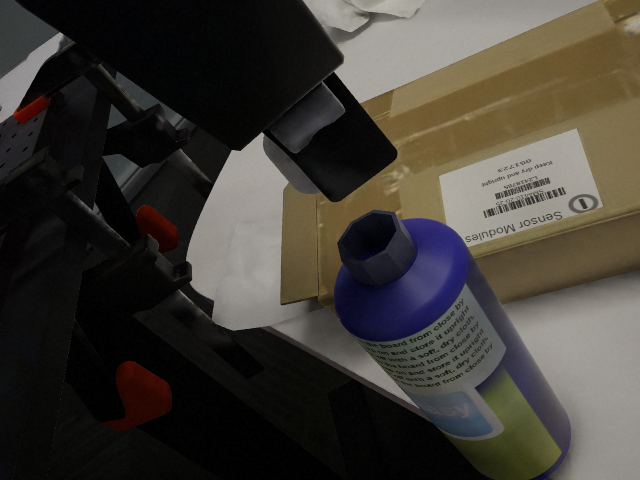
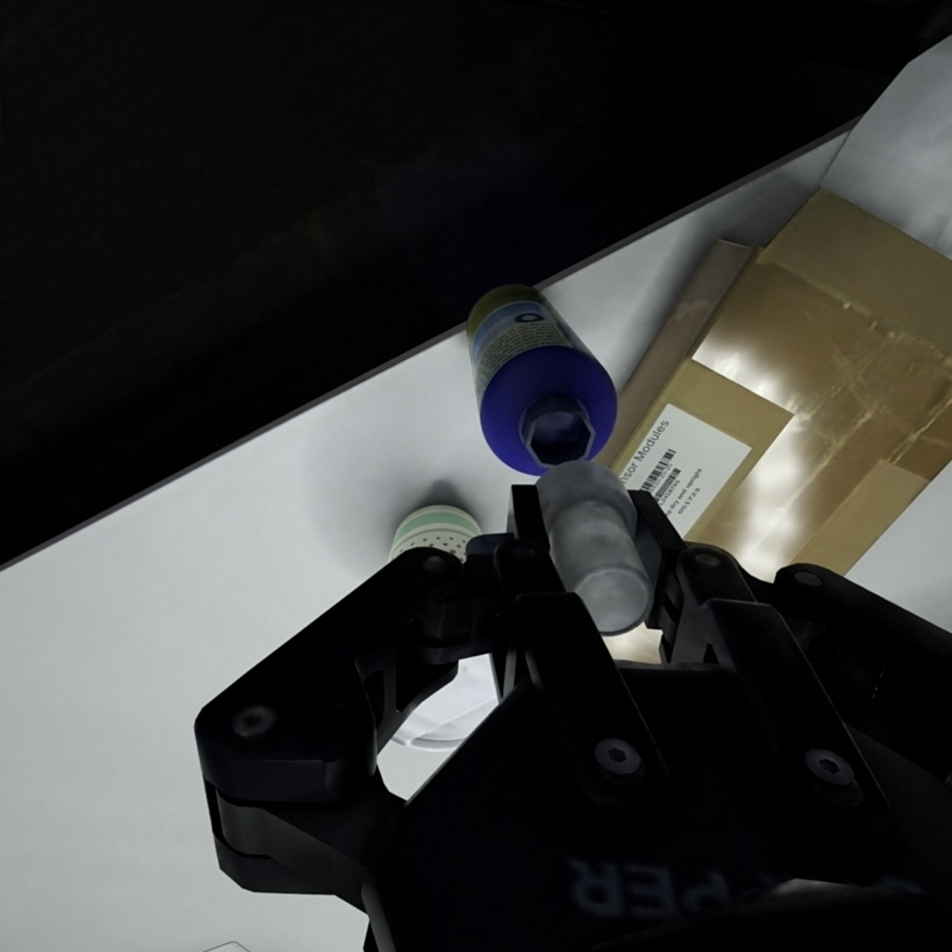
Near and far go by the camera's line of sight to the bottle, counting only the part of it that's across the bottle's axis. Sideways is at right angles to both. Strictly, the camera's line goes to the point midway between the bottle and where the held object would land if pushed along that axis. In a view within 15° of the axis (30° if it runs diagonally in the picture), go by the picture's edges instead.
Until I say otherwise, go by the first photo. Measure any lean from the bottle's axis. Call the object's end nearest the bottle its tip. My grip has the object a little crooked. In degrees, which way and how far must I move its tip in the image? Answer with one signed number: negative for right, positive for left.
3°
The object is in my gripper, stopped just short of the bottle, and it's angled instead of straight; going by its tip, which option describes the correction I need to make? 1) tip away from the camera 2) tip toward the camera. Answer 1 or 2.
2
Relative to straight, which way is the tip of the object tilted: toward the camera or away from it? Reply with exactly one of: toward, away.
away
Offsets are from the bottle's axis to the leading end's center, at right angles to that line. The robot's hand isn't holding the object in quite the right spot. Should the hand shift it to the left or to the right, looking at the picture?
It should shift it to the left.
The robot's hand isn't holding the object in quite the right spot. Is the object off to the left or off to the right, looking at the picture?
It's off to the right.
